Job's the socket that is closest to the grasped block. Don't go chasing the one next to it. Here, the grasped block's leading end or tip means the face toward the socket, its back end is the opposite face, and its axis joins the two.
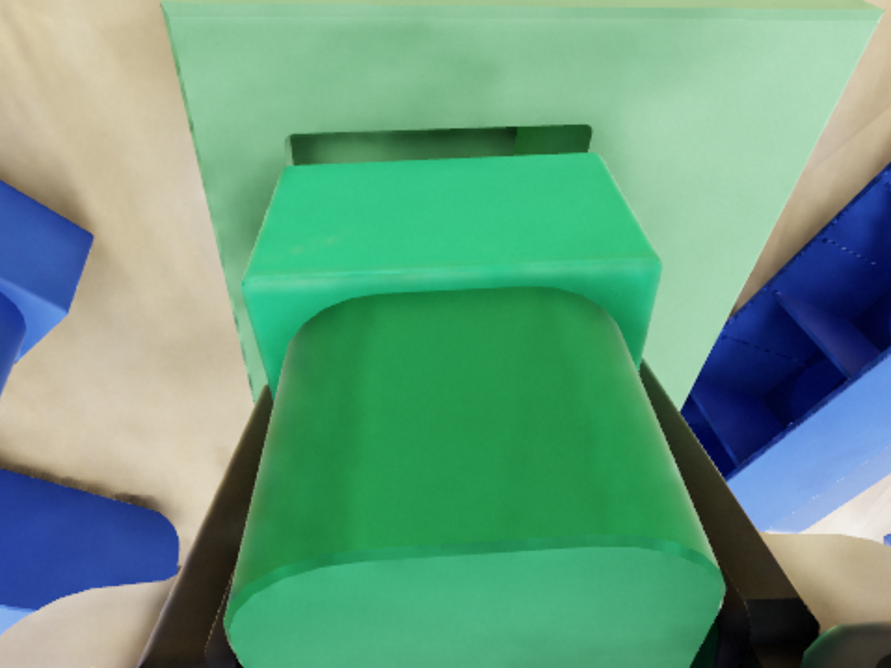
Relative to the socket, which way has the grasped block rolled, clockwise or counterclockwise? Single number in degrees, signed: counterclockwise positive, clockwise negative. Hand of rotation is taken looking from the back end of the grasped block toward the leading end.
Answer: 4.7
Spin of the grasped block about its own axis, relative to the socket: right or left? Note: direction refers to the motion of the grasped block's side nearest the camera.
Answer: Left
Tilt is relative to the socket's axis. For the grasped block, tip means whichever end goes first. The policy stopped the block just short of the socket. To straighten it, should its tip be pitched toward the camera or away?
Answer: Its tip should be pitched toward the camera.
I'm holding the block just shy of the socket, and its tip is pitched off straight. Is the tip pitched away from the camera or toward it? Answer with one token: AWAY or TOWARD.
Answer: AWAY
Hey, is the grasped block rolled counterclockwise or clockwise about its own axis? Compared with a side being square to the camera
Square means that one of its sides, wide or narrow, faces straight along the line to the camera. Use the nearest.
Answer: Clockwise
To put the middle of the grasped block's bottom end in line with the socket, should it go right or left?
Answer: Left
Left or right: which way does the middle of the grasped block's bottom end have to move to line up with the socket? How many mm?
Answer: Left, 0.8 mm
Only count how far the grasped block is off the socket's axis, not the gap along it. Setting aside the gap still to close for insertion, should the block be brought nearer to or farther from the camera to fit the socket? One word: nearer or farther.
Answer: farther
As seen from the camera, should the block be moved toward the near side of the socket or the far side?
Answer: far
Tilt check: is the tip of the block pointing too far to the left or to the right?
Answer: right
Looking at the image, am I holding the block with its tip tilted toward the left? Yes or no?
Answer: No
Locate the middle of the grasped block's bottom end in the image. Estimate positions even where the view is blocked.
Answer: (450, 388)
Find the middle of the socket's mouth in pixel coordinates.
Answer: (432, 345)
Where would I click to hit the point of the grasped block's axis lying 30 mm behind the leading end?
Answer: (468, 629)
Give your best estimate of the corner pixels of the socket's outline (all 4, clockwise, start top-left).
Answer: (282, 134), (594, 123), (513, 460), (326, 488)
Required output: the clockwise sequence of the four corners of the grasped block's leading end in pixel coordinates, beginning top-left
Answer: (278, 165), (603, 151), (551, 520), (357, 532)
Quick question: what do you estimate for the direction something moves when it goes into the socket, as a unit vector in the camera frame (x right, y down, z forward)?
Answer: [-0.22, -0.67, 0.71]
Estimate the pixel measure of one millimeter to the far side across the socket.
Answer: 4.8
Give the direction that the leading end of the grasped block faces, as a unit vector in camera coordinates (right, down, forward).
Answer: [-0.06, -0.62, 0.78]
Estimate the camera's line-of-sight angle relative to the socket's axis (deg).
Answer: 47.2°
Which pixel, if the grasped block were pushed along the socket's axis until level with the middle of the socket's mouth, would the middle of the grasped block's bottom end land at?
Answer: (435, 334)
